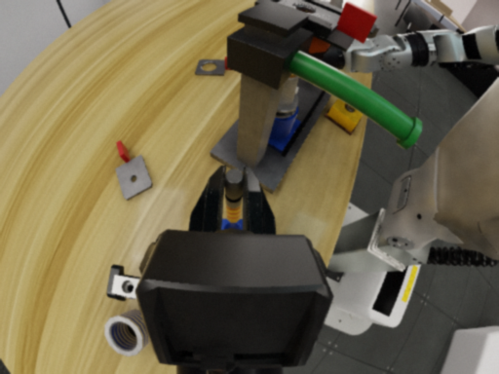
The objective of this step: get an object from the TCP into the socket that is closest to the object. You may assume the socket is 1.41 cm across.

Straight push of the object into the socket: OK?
Not yet. Swing the object's rear end 9.0° down in the image, pivoting on its leading end. Move the object 1.0 mm left and 8.4 mm down in the image. Then push it straight in.
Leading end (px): (233, 216)
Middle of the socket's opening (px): (232, 230)
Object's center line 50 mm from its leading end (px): (233, 188)
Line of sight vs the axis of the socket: 9.0°
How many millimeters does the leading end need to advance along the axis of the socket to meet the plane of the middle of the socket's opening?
Can't tell exactly from nearly end-on: about 5 to 26 mm. A side view would settle it.
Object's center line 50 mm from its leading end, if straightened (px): (233, 199)
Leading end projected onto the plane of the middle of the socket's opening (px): (233, 221)
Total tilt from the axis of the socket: 9.0°
